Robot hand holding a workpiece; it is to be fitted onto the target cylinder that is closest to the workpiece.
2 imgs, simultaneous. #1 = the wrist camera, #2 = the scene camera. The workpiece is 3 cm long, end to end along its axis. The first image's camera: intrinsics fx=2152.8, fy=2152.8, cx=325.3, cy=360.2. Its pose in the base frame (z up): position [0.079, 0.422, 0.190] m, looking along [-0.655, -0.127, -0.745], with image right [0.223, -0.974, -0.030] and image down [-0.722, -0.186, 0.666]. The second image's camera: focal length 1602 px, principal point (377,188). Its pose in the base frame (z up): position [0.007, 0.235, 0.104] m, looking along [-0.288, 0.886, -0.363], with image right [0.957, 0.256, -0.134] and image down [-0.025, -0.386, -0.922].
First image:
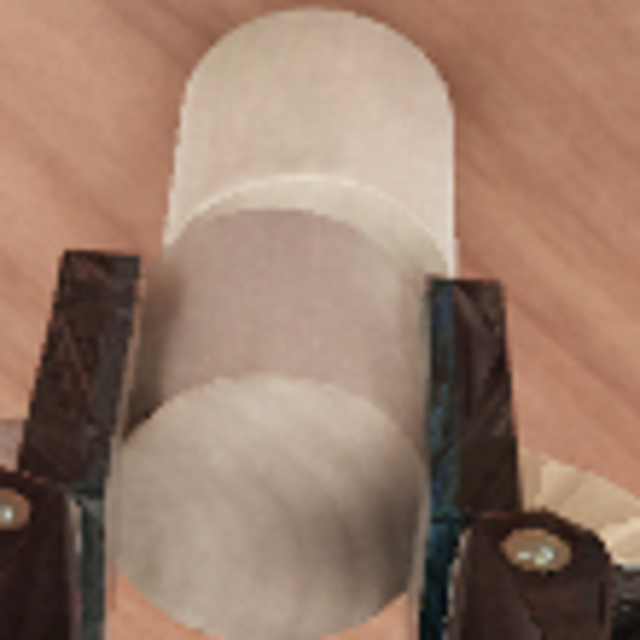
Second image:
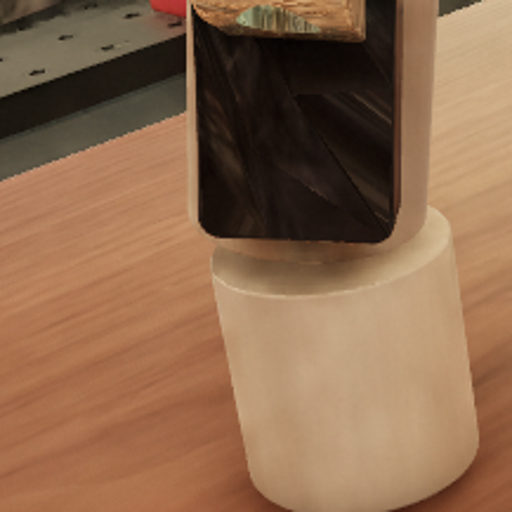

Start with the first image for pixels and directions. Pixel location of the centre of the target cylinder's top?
(307,297)
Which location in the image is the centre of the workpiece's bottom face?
(275,335)
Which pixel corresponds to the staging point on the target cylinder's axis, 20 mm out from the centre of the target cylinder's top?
(299,440)
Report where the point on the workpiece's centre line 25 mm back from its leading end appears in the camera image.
(267,485)
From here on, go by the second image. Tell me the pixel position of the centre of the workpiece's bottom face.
(307,212)
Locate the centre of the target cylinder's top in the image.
(329,241)
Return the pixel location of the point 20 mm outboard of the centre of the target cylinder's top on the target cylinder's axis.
(304,81)
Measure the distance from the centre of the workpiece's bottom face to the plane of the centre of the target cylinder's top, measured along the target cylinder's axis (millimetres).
2.8 mm
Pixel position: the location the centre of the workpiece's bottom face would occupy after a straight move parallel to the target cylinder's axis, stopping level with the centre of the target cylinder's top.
(311,233)
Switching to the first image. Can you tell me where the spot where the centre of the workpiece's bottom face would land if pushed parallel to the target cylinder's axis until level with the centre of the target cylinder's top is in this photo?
(277,316)
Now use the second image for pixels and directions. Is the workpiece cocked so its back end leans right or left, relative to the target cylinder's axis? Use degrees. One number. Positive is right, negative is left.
+9
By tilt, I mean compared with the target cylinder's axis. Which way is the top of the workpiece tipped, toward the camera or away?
toward
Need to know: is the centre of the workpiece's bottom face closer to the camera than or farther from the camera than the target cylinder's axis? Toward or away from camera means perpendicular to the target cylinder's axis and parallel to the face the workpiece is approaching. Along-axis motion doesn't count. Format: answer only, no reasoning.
farther
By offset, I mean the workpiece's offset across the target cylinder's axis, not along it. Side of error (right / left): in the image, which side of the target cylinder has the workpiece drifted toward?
Left
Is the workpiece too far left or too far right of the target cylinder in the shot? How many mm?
Left, 2.0 mm
